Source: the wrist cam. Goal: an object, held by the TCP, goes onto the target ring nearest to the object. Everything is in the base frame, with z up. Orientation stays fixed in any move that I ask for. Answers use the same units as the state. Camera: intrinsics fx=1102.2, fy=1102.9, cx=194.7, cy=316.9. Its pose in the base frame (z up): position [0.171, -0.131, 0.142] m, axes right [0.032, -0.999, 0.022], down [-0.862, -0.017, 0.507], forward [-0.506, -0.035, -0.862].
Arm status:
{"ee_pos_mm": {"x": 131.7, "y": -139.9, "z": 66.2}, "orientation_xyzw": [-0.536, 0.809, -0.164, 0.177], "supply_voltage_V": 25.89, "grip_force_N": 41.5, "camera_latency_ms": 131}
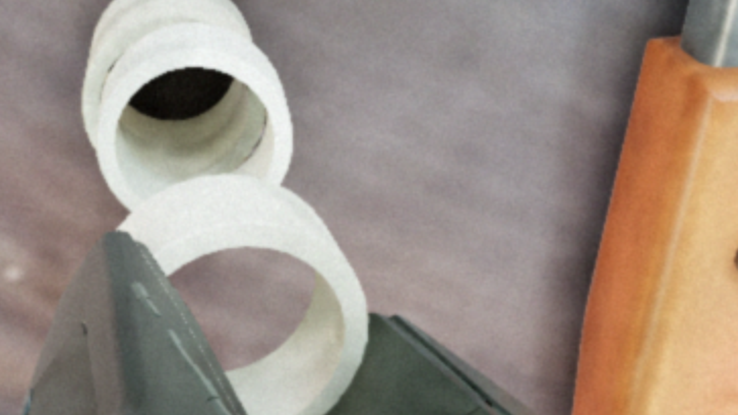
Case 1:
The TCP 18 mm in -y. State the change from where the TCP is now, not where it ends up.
{"x": 0.0, "y": -18.0, "z": 0.0}
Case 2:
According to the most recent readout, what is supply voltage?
25.89 V
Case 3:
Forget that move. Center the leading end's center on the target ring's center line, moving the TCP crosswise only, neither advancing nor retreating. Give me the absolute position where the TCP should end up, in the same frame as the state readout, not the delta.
{"x": 133.6, "y": -138.5, "z": 66.2}
